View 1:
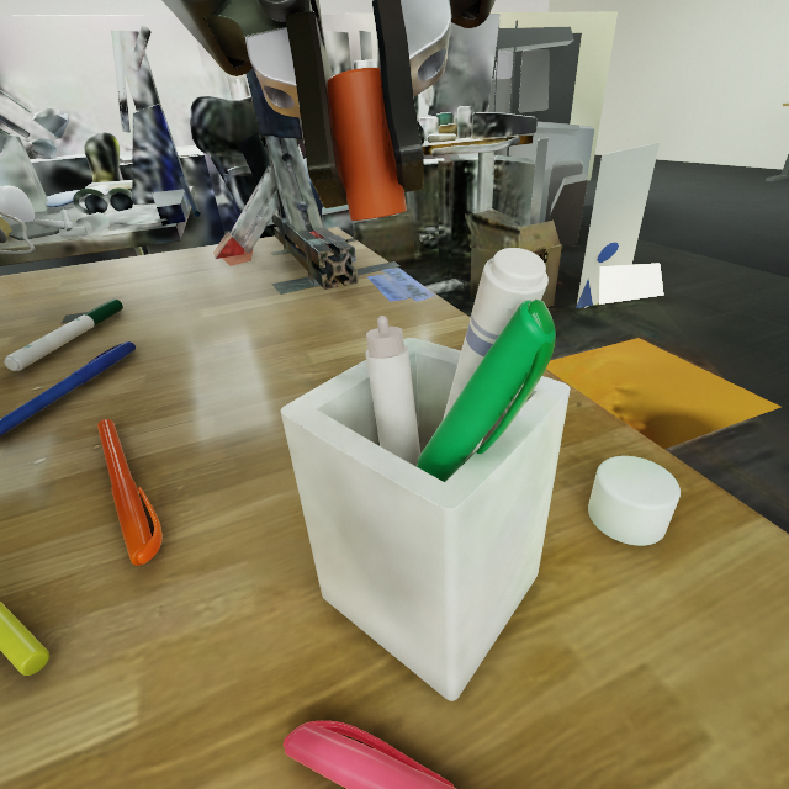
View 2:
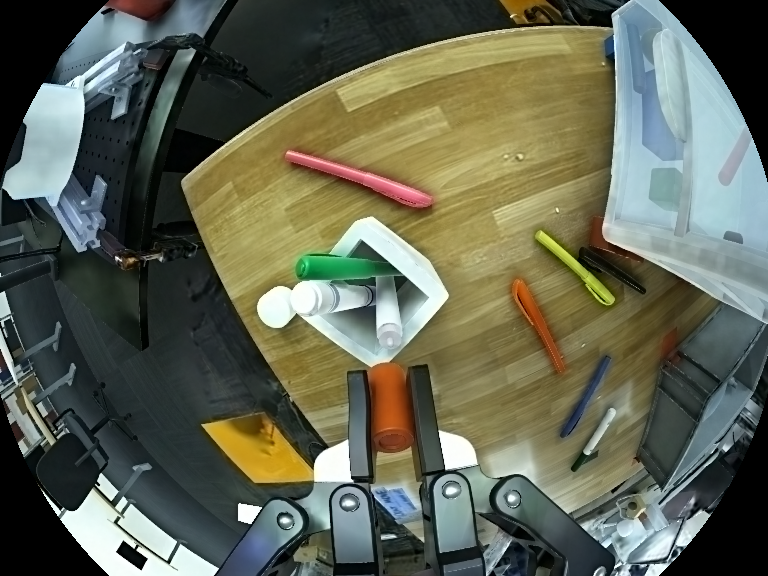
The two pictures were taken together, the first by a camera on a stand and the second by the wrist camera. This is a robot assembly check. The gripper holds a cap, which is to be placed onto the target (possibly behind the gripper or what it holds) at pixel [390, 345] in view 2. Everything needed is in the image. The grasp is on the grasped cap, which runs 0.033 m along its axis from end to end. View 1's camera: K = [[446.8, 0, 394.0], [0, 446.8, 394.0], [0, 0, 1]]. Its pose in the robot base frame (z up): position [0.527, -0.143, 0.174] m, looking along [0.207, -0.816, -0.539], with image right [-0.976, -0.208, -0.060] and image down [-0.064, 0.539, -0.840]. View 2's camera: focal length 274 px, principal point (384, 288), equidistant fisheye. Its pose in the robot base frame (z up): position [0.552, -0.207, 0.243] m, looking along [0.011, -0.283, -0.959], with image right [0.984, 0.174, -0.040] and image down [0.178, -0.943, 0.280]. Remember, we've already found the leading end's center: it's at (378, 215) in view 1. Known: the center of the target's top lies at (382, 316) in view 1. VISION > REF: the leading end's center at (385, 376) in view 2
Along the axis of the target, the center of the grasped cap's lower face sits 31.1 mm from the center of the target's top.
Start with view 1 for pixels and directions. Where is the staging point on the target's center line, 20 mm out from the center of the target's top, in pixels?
(377, 254)

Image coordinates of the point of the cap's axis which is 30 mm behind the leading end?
(358, 89)

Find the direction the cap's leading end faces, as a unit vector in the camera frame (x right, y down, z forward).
[0.16, 0.89, 0.43]

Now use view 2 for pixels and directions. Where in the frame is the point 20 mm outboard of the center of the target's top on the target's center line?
(389, 366)

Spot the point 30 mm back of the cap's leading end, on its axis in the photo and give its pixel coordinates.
(391, 435)

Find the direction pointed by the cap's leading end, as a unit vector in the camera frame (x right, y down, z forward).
[-0.06, -0.39, 0.92]

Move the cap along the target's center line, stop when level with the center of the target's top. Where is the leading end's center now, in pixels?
(387, 342)

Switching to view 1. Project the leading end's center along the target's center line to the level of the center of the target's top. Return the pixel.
(386, 319)

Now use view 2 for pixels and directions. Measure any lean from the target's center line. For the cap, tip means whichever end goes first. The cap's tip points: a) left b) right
a

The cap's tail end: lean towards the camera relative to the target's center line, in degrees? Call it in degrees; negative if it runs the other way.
-7

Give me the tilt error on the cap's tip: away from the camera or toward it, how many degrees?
Toward the camera, 7°

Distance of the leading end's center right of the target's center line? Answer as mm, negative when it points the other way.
-1.5

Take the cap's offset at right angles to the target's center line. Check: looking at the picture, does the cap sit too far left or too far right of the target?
Too far left

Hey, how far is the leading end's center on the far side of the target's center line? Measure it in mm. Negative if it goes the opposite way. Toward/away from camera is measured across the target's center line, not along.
-1.9

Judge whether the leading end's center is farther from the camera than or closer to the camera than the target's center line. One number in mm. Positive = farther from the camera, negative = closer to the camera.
-1.9

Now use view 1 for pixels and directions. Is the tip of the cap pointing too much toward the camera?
Yes

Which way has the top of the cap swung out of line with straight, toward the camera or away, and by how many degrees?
Away from the camera, 7°

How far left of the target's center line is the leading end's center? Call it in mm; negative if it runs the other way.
-1.2

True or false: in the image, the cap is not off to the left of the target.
True
